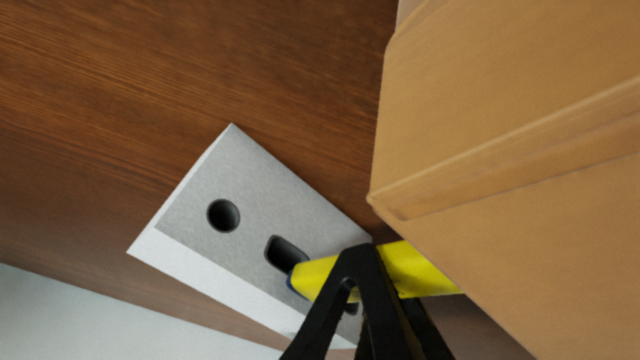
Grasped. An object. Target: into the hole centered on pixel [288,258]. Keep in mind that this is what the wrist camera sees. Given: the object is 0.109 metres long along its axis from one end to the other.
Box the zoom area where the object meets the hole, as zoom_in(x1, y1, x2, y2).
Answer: zoom_in(250, 140, 470, 360)
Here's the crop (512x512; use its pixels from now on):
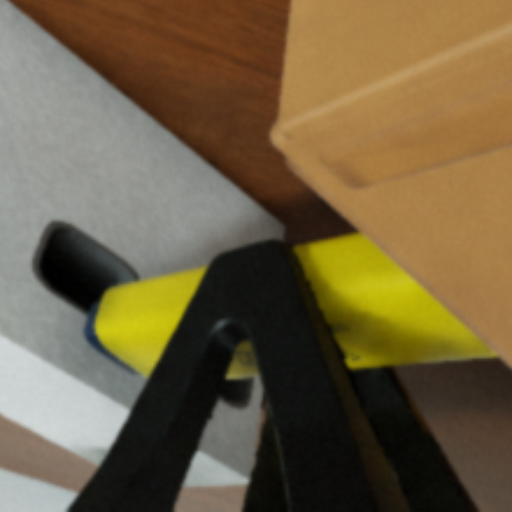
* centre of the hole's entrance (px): (90,275)
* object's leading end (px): (113,339)
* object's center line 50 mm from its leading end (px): (324,308)
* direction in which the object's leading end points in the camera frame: [-0.74, 0.32, 0.59]
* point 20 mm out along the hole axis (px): (149,253)
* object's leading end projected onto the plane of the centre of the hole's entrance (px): (100,343)

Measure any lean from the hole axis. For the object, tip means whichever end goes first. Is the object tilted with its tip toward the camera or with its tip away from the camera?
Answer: It's tilted 4.8° with its tip toward the camera.

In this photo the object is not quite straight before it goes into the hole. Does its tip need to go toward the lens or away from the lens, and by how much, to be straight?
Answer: Away from the lens, 4.8°

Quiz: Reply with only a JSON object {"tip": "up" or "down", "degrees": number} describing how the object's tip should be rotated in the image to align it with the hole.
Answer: {"tip": "down", "degrees": 4.8}

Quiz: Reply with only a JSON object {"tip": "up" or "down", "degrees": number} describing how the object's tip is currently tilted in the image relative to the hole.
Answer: {"tip": "up", "degrees": 4.8}

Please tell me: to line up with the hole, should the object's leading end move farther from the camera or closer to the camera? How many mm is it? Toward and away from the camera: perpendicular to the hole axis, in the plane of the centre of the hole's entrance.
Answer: farther, 2.2 mm

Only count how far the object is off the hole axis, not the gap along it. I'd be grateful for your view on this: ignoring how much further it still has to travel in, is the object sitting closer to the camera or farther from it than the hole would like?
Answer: closer
